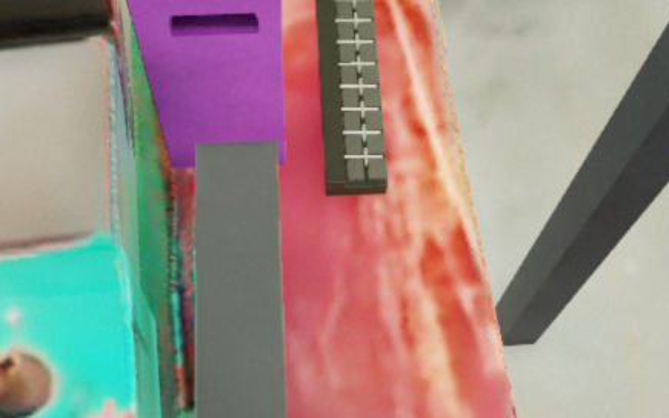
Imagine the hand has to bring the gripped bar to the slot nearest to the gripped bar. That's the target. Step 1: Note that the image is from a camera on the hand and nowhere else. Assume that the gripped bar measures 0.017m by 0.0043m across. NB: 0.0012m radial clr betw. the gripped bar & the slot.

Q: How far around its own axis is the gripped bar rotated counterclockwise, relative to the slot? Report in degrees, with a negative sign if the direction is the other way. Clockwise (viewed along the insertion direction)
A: -1
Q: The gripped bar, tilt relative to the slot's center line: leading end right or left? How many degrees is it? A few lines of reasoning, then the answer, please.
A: Leading end at [236, 143]
50 mm back along its center line: [240, 374]
If it were straight, that would be at [238, 375]
The difference has a component of 1.8 px right
At about 5.35 px/mm, that's 1.8 / 5.35 = 0.3 mm
Its rear end leans asin(0.3 / 50) = 0° that way
Answer: 0°
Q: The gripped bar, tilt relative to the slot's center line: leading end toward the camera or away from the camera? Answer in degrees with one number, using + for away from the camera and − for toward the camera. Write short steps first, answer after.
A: If it were straight, the gripped bar would be seen about 59° from end-on
It's seen about 58° from end-on
Its rear end leans 59 - 58 = 1° toward the camera, so its leading end points away from the camera
Answer: 1
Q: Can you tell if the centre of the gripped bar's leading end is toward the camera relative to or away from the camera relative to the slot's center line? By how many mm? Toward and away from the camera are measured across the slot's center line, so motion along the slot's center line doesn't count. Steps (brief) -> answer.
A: Leading end at [236, 143], slot at [213, 24]
Gap along the axis ≈ 28.9 mm
Pushed straight in, it lands at [235, 29]
Its miss has a component of 4.3 px away from the camera
Scale that way ≈ 3.01 px/mm
Offset = 4.3 / 3.01 = 1.4 mm
Answer: 1.4 mm away
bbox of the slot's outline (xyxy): [168, 13, 258, 36]
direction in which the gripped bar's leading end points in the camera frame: [-0.03, -0.93, 0.36]
